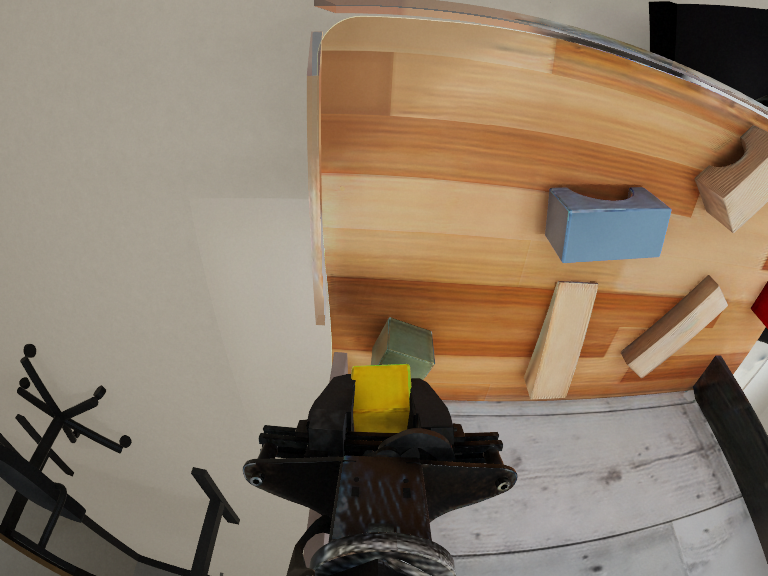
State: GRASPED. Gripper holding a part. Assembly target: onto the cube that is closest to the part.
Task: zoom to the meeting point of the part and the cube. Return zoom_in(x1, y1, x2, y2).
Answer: zoom_in(270, 280, 460, 470)
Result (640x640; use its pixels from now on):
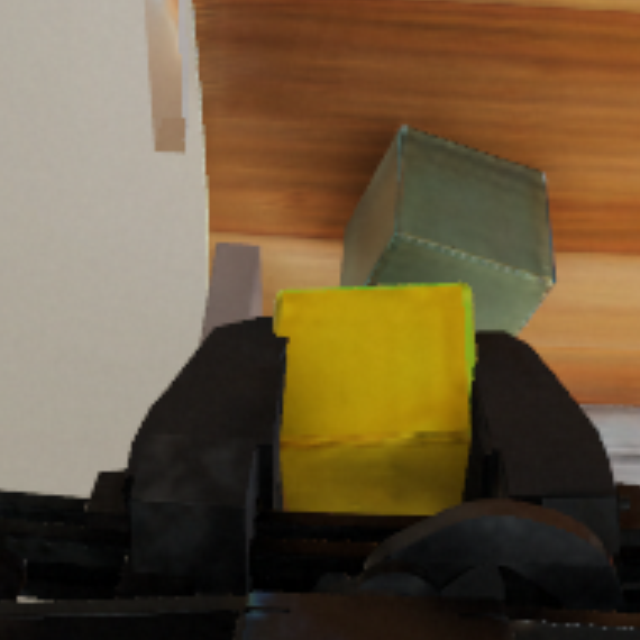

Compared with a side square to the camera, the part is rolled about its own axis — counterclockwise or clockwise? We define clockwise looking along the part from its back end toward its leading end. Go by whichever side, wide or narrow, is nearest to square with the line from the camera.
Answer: counterclockwise

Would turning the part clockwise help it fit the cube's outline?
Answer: Yes.

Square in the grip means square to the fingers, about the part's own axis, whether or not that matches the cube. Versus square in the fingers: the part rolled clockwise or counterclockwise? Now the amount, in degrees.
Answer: 6 degrees counterclockwise

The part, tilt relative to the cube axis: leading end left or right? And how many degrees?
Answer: 1 degree left

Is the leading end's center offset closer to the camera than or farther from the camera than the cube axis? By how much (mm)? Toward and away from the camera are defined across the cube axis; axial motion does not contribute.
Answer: 16.5 mm closer

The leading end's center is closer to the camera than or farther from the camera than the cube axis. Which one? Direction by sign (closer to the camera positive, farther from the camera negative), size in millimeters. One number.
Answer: +16.5

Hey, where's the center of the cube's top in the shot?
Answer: (443, 313)

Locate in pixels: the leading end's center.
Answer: (379, 345)

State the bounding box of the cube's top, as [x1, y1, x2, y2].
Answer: [331, 233, 559, 383]

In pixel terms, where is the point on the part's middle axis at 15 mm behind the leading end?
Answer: (378, 422)

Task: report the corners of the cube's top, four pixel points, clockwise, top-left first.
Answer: (396, 233), (559, 283), (484, 383), (331, 340)

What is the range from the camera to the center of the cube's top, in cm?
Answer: 23.1 cm

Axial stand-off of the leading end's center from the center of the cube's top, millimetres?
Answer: 21.6 mm

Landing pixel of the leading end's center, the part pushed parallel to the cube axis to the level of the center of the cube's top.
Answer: (383, 246)

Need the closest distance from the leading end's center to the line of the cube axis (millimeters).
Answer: 19.5
